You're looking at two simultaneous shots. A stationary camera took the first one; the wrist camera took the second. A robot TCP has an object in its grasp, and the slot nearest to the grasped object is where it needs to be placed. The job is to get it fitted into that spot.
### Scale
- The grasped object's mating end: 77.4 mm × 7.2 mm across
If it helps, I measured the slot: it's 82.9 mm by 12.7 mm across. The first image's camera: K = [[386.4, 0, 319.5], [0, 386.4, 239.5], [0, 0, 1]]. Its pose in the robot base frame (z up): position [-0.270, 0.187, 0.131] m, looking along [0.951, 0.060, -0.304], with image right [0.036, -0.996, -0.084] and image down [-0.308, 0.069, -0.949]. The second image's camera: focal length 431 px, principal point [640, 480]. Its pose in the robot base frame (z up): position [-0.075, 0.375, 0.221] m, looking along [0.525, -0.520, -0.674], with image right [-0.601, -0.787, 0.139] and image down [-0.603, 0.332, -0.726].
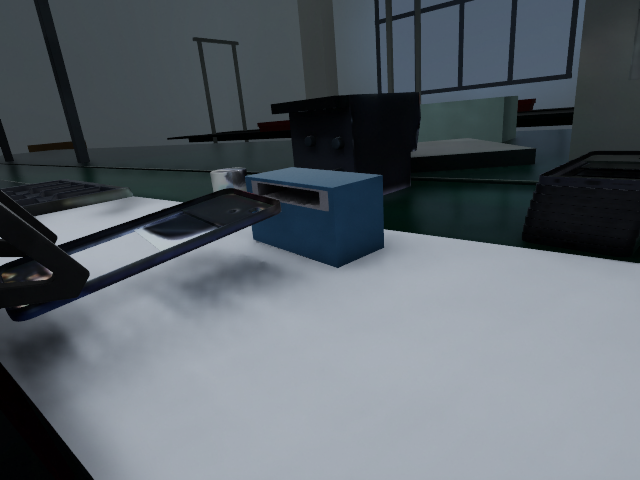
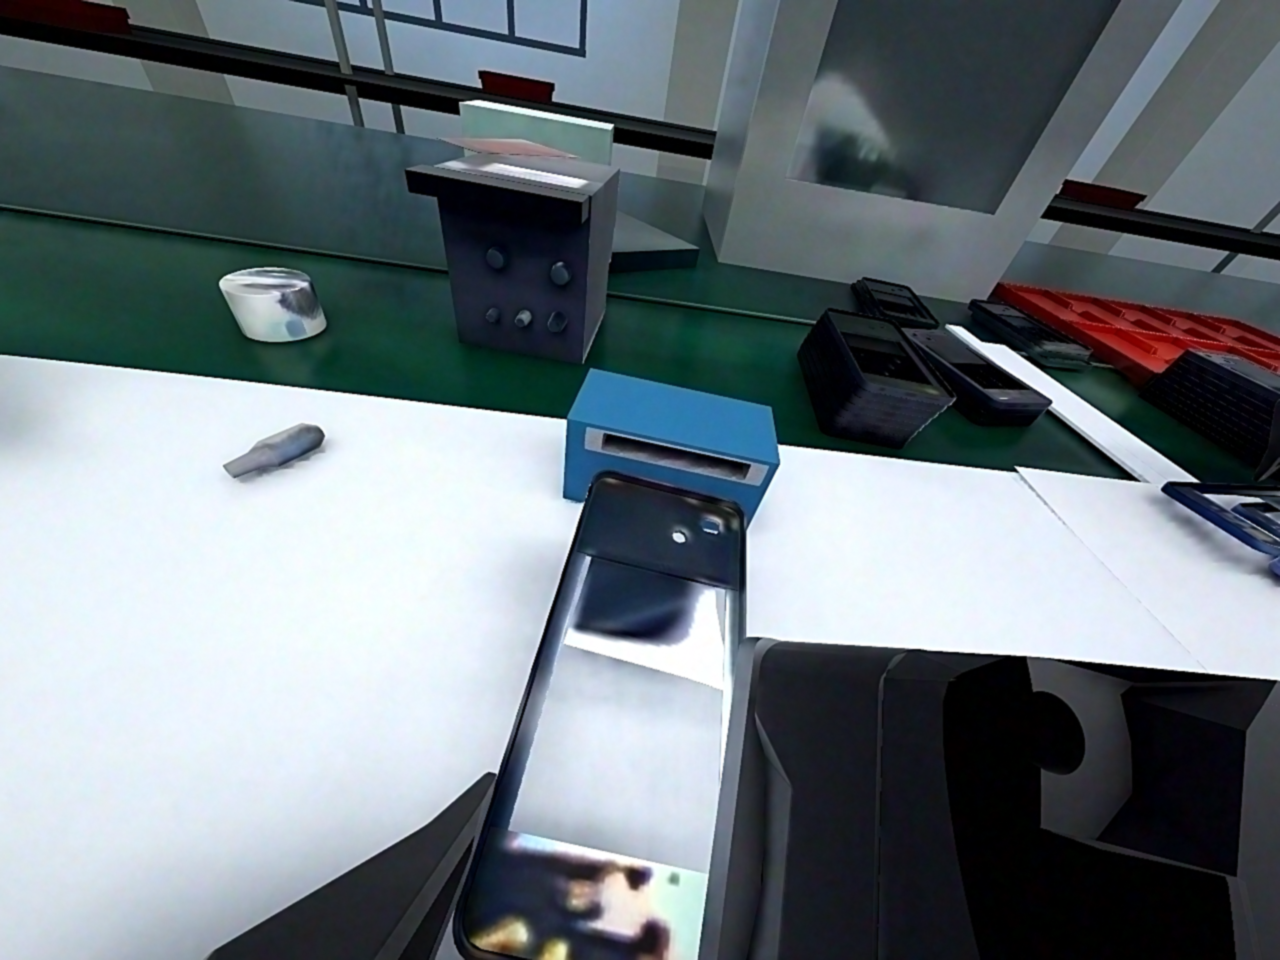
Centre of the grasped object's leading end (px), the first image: [255, 197]
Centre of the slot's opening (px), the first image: [285, 194]
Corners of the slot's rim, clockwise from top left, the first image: [257, 182], [319, 191], [320, 208], [258, 196]
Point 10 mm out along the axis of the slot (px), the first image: [276, 196]
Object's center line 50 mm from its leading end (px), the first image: [197, 219]
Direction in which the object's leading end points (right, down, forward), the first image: [0.73, -0.37, 0.58]
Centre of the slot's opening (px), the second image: [675, 457]
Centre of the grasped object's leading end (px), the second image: [670, 488]
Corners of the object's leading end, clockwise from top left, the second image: [604, 467], [738, 501], [733, 509], [602, 476]
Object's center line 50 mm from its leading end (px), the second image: [656, 576]
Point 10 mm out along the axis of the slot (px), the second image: [673, 468]
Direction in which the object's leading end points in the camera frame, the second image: [0.16, -0.73, 0.66]
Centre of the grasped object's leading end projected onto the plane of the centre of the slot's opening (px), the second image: [674, 452]
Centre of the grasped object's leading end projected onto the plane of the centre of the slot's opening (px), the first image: [285, 190]
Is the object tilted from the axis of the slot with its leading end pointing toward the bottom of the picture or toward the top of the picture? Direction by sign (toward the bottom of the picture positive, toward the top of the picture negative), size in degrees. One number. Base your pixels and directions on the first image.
-6
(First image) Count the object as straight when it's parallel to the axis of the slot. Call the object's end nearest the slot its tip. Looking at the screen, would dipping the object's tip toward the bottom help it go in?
Yes
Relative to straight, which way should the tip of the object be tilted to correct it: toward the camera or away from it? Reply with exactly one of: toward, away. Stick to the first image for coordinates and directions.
away
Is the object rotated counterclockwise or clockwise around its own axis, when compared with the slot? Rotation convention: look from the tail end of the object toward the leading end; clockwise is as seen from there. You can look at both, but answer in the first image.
Clockwise
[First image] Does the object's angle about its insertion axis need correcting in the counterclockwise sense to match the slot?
Yes.
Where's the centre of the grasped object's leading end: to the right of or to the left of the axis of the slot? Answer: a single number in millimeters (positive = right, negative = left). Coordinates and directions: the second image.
0
